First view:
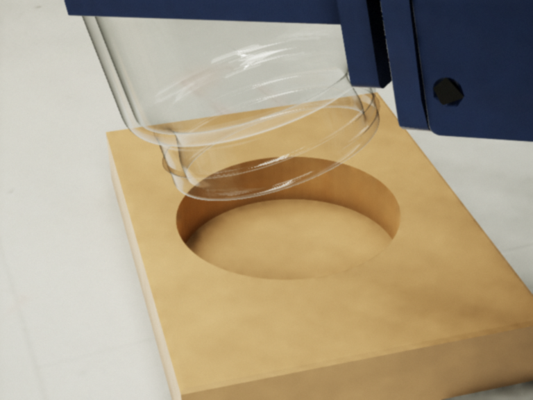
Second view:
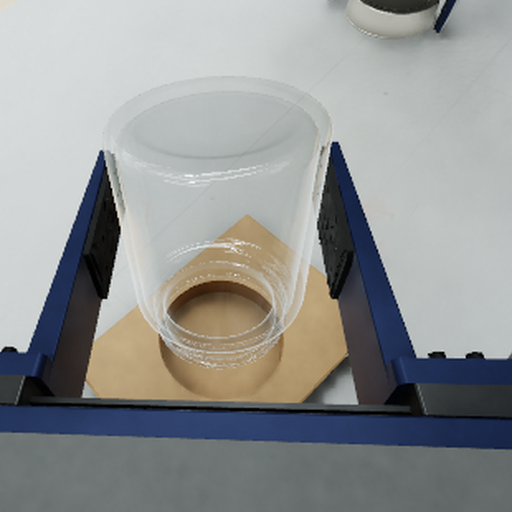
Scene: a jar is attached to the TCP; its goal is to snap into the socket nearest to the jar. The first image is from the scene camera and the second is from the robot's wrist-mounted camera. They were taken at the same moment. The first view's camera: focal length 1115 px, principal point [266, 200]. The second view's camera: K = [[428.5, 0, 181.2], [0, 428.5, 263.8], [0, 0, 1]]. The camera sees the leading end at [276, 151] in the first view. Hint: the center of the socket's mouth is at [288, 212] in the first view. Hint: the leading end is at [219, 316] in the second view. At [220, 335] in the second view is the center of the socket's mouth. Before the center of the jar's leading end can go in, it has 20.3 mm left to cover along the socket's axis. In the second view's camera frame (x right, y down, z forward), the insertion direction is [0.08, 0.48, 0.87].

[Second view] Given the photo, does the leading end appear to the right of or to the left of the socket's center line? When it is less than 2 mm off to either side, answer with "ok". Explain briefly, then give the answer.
Leading end at [219, 316], socket at [220, 335]
Gap along the axis ≈ 20.3 mm
Pushed straight in, it lands at [219, 330]
Its miss has a component of 0.6 px to the left
Scale that way ≈ 1.89 px/mm
Offset = 0.6 / 1.89 = 0.3 mm
Answer: ok

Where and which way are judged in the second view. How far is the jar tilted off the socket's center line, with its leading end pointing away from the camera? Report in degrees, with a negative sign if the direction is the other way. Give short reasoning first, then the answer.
If it were straight, the jar would be seen about 22° from end-on
It's seen about 40° from end-on
Its top leans 40 - 22 = 18° further from the camera, so its leading end points nearer to the camera
Answer: -18

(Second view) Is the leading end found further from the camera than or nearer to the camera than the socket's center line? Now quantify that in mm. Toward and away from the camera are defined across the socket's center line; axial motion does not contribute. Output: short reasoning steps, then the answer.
The second view: leading end at [219, 316], socket at [220, 335]
The first view: leading end at [276, 151], socket at [288, 212]
Let g be the gap along the axis, d the offset away from the second view's camera, and s the offset to the right in the second view
s ≈ -0.3 mm
In the second view it looks 9.4 mm out along the axis: 0.33 g + 0.95 d = 9.4
In the first view it looks 17.6 mm out along the axis: 0.84 g + 0.26 d + 0.48 s = 17.6
Solving: g = 20.2 mm, d = 2.9 mm
Answer: 2.9 mm further

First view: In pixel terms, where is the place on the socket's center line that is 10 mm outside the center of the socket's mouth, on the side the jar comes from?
[287, 183]

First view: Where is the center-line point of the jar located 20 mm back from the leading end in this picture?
[255, 86]

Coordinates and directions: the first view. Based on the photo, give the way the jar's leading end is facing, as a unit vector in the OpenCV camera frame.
[0.30, 0.88, 0.38]

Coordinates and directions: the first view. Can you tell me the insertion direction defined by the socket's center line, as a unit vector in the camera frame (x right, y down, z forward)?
[0.03, 0.84, 0.53]

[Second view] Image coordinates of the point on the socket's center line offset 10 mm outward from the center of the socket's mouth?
[220, 329]

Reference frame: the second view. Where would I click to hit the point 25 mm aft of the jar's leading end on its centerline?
[218, 280]

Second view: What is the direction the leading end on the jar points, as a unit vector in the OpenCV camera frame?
[0.07, 0.73, 0.68]

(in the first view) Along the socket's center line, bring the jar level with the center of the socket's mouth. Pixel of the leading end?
[278, 211]

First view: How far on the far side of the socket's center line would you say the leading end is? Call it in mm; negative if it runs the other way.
1.2

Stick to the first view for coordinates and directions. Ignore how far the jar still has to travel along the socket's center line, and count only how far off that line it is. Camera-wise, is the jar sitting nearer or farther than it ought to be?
farther
